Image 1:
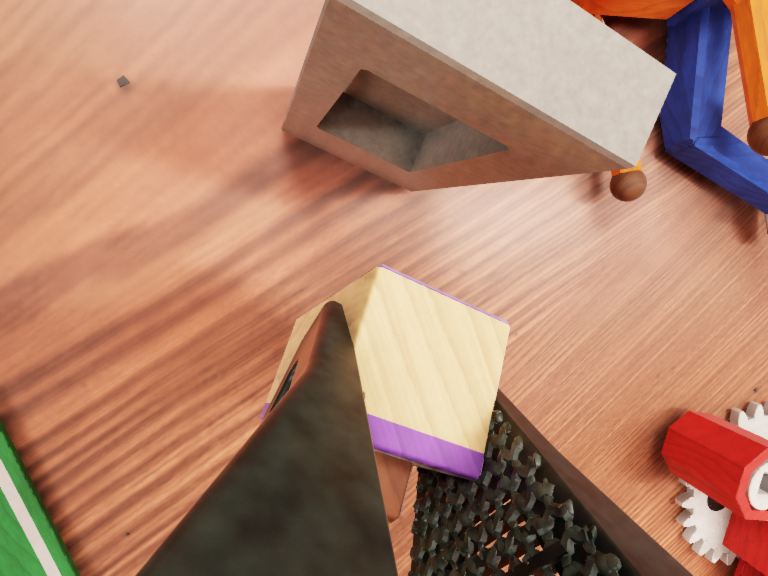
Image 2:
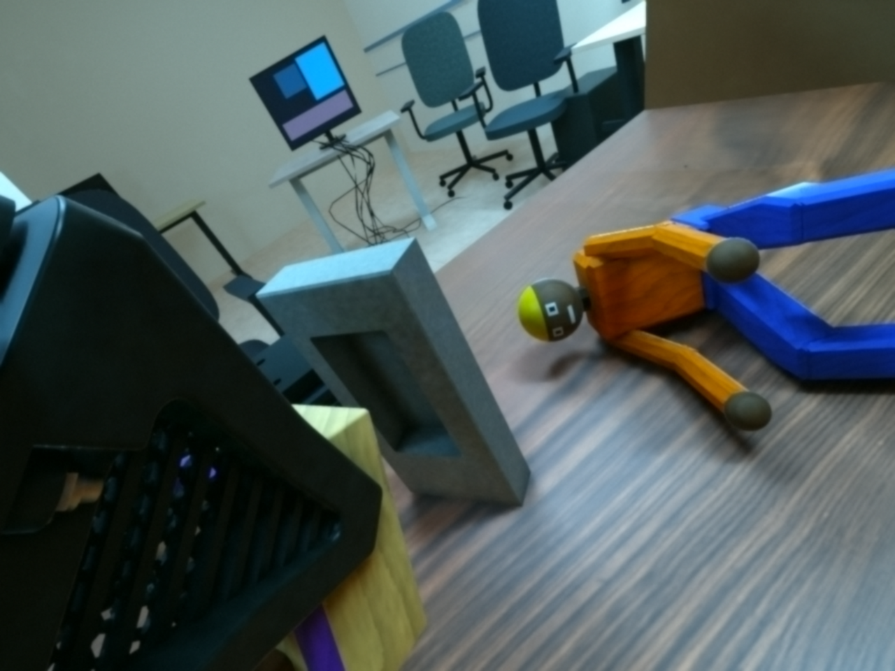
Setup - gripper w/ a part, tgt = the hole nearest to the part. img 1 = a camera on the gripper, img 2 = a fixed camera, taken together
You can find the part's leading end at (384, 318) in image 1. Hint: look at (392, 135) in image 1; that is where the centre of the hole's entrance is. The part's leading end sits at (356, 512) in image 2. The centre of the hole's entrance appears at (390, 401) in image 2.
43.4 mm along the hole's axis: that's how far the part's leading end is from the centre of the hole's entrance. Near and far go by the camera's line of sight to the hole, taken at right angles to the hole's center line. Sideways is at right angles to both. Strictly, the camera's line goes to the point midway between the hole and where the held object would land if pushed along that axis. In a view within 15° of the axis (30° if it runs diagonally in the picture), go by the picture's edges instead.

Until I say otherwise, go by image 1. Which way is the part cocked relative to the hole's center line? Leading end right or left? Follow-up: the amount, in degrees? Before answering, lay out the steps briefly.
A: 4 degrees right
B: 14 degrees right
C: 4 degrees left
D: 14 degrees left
Leading end at (384, 318)
10 mm back along its center line: (373, 356)
If it were straight, that would be at (369, 354)
The difference has a component of 2.9 px right
At about 3.98 px/mm, that's 2.9 / 3.98 = 0.7 mm
Its tail end leans asin(0.7 / 10) = 4° that way, so its leading end points left
Answer: C
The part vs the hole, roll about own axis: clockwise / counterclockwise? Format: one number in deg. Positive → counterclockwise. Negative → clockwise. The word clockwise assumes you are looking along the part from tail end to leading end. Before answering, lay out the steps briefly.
Across its leading end, its midline runs from (328, 295) to (436, 340)
Matched to the hole, that would run from (328, 295) to (436, 340)
So it's rolled about 0°
Answer: 0
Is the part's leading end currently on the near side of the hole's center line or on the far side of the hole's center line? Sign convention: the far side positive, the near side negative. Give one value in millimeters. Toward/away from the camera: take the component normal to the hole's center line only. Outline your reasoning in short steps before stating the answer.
Image 1: leading end at (384, 318), hole at (392, 135)
Image 2: leading end at (356, 512), hole at (390, 401)
Let g be the gap along the axis, d the offset away from image 1's camera, and s the offset to the right in image 1
s ≈ 15.6 mm
In image 1 it looks 41.5 mm out along the axis: 0.97 g + 0.24 d - 0.02 s = 41.5
In image 2 it looks 6.3 mm across the axis (right is positive): 0.88 d + 0.48 s = 6.3
Solving: g = 43.4 mm, d = -1.3 mm
Answer: -1.3
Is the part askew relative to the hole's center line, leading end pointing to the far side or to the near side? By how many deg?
Far side, 23 degrees
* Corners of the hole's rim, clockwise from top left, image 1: (362, 67), (512, 148), (409, 172), (316, 127)
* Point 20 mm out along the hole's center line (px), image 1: (362, 209)
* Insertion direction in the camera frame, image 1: [0.38, -0.92, -0.05]
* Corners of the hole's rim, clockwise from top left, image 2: (308, 337), (384, 329), (463, 457), (395, 452)
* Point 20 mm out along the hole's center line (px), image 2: (364, 447)
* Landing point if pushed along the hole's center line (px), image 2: (418, 390)
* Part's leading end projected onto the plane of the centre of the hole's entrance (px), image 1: (450, 158)
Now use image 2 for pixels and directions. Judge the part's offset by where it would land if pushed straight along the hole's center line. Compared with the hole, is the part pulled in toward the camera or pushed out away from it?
Pulled in
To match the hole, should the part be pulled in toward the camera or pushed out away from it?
Pushed out
